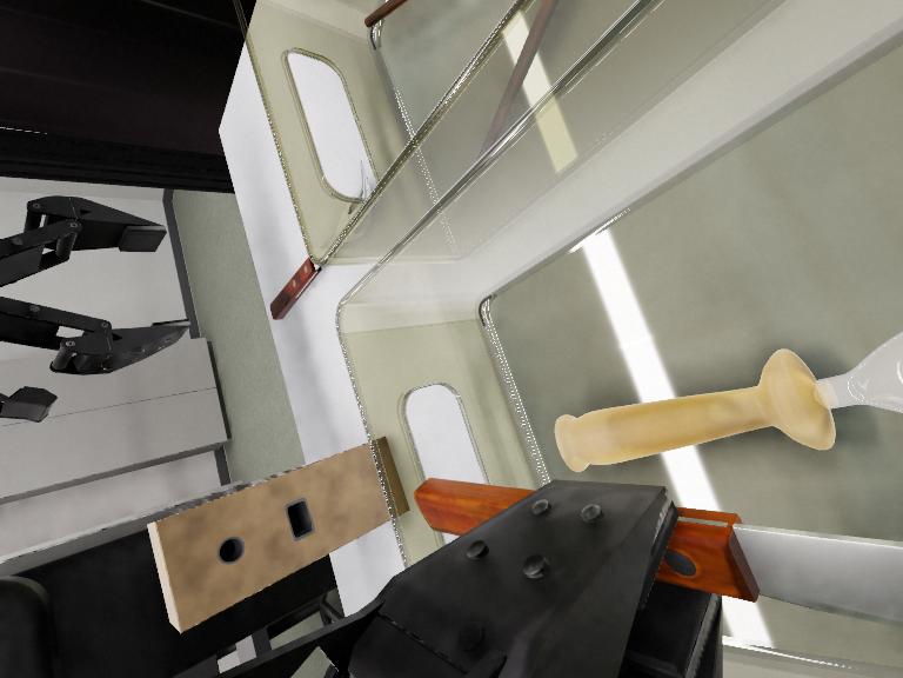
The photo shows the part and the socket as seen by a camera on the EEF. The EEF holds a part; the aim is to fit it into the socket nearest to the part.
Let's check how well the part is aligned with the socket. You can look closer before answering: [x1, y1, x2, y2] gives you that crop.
[180, 378, 480, 678]
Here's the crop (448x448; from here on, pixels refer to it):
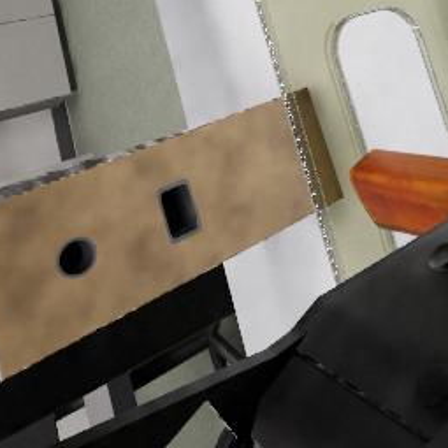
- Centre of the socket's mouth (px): (179, 210)
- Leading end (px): (374, 187)
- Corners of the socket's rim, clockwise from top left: (159, 193), (186, 182), (199, 227), (172, 240)
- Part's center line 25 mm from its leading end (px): (442, 198)
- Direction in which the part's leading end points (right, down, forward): [-0.59, 0.21, 0.78]
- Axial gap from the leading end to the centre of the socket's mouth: 124.7 mm
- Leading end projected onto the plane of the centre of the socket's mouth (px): (185, 210)
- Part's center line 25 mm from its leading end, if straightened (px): (443, 178)
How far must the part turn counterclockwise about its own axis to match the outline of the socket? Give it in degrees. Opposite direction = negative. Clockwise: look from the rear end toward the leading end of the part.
-16
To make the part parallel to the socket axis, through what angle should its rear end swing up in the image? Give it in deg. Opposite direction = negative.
9
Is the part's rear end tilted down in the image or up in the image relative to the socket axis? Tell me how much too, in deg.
Down, 9 degrees
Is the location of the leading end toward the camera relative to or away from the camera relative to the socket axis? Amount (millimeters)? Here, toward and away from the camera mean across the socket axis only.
Away, 2.1 mm
